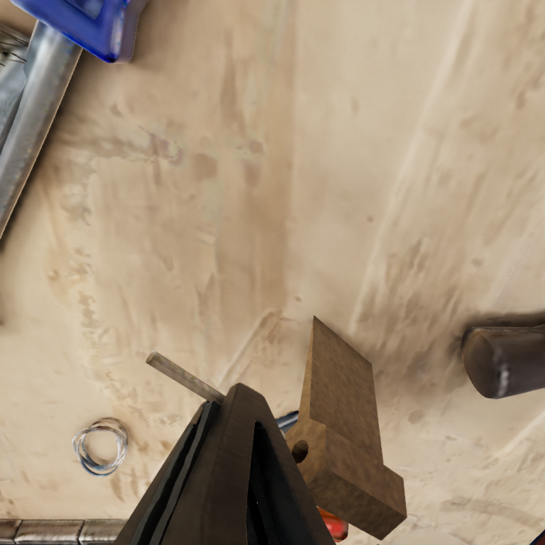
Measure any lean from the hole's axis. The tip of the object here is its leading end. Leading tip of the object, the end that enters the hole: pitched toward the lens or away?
Away

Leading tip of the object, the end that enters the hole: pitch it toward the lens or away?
Toward the lens

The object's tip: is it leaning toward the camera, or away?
away

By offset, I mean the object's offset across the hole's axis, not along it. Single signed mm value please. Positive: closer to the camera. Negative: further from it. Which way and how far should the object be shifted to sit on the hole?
-9.2

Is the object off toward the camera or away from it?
toward

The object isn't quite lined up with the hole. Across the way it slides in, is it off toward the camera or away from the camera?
toward
